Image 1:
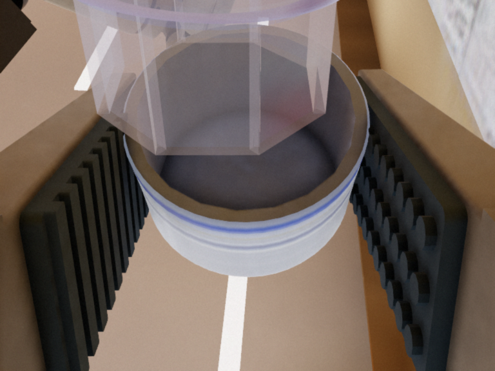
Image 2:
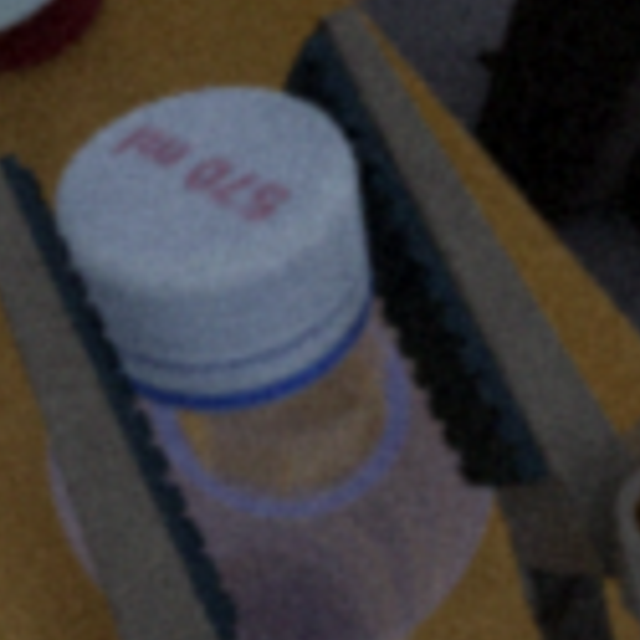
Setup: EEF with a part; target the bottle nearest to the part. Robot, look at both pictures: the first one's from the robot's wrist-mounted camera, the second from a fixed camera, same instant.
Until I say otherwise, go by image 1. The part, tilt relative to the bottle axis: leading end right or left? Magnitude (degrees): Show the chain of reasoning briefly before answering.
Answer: Leading end at (245, 112)
20 mm back along its center line: (248, 184)
If it were straight, that would be at (246, 217)
The difference has a component of 3.3 px right
At about 6.13 px/mm, that's 3.3 / 6.13 = 0.5 mm
Its tail end leans asin(0.5 / 20) = 1° that way, so its leading end points left
Final answer: 1° left

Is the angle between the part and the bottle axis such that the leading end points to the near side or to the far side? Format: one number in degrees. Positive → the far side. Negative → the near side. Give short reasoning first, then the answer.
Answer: Leading end at (245, 112)
20 mm back along its center line: (248, 184)
If it were straight, that would be at (246, 217)
The difference has a component of 27.4 px to the far side
At about 4.17 px/mm, that's 27.4 / 4.17 = 6.6 mm
Its tail end leans asin(6.6 / 20) = 19° that way, so its leading end points to the near side
Final answer: -19

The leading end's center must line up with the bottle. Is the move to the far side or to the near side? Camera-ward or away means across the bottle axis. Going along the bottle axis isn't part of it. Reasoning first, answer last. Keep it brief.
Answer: Image 1: leading end at (245, 112), bottle at (214, 88)
Image 2: leading end at (233, 303), bottle at (277, 347)
Let g be the gap along the axis, d the offset away from image 1's camera, and s the offset to the right in image 1
s ≈ 3.9 mm
In image 1 it looks 3.5 mm out along the axis: 0.85 g - 0.53 d + 0.02 s = 3.5
In image 2 it looks 5.0 mm out along the axis: 0.42 g + 0.8 d - 0.42 s = 5.0
Solving: g = 6.9 mm, d = 4.7 mm
Final answer: near side

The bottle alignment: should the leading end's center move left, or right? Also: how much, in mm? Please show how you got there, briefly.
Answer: Leading end at (245, 112), bottle at (214, 88)
Gap along the axis ≈ 6.9 mm
Pushed straight on, it lands at (244, 68)
Its miss has a component of 30.8 px right
Scale that way ≈ 7.96 px/mm
Offset = 30.8 / 7.96 = 3.9 mm
Final answer: 3.9 mm left

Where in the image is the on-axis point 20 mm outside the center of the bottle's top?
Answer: (220, 206)

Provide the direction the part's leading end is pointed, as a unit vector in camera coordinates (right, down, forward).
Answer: [-0.02, -0.49, -0.87]

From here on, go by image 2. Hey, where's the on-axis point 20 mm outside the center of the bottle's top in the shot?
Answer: (281, 269)

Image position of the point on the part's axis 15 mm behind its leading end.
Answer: (210, 210)

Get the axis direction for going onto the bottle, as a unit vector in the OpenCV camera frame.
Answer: [-0.02, 0.49, 0.87]

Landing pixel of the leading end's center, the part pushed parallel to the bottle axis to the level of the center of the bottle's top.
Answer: (234, 328)

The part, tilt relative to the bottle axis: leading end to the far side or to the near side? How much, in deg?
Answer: 17° to the near side
